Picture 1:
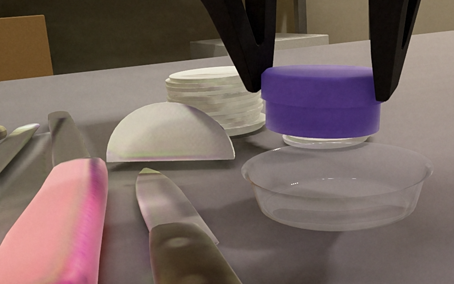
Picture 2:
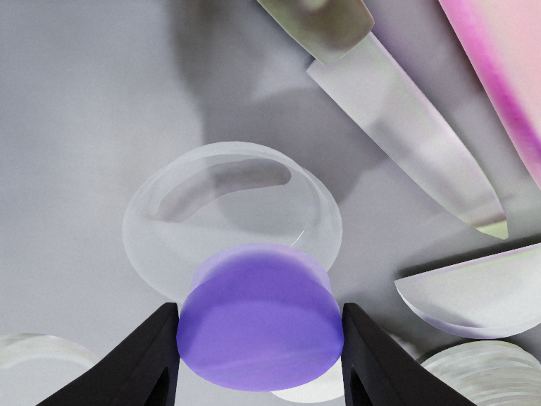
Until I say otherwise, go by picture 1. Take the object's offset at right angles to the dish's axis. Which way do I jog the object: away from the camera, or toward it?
toward
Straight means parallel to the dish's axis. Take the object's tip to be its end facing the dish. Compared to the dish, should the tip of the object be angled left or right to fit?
Right.
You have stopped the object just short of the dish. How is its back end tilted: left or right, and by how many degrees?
Right, 3.8°
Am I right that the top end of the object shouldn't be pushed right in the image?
Yes
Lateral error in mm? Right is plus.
-3.8 mm
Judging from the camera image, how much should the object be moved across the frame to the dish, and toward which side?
3.8 mm toward the right
